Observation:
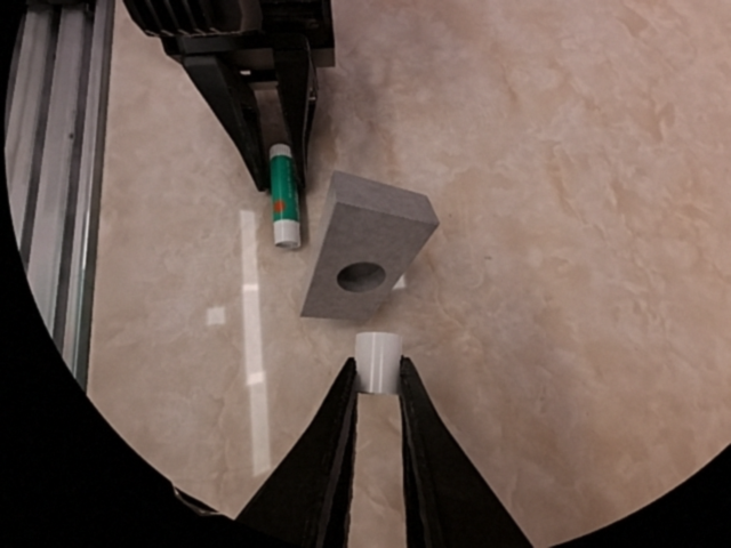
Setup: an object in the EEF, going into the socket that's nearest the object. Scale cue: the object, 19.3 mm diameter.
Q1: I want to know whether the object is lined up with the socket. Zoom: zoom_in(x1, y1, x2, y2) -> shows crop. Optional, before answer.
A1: zoom_in(240, 160, 470, 390)
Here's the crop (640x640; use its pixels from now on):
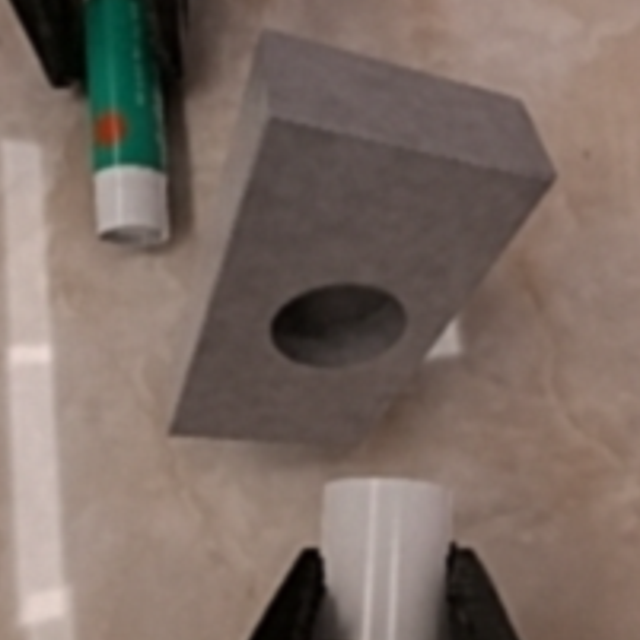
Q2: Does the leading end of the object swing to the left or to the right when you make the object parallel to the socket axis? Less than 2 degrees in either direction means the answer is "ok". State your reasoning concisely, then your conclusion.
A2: Leading end at (387, 490)
20 mm back along its center line: (383, 633)
If it were straight, that would be at (410, 627)
The difference has a component of 27.6 px to the left
At about 7.22 px/mm, that's 27.6 / 7.22 = 3.8 mm
Its rear end leans asin(3.8 / 20) = 11° that way, so its leading end points to the right
Final answer: Left
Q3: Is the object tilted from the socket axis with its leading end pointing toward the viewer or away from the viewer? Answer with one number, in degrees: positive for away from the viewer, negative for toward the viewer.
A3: -14
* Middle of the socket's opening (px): (339, 328)
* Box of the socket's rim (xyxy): [270, 283, 406, 367]
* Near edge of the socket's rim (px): (331, 284)
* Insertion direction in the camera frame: [-0.12, -0.78, 0.62]
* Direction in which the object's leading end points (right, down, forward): [0.05, -0.91, 0.40]
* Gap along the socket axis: 32.5 mm
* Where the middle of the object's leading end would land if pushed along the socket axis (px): (360, 324)
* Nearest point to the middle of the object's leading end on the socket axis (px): (362, 494)
